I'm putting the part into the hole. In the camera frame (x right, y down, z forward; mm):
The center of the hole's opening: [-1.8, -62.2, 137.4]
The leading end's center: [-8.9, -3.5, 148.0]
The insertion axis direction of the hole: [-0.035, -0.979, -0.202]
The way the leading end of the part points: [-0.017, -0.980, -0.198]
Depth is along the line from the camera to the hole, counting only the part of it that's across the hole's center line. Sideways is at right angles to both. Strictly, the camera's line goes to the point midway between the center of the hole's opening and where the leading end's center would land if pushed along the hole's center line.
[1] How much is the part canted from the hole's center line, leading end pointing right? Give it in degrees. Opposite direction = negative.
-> +1
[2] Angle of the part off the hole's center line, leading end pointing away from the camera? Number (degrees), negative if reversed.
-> 0
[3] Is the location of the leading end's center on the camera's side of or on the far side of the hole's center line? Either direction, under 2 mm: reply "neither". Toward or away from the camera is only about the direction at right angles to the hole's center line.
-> neither
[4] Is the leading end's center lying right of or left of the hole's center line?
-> Left
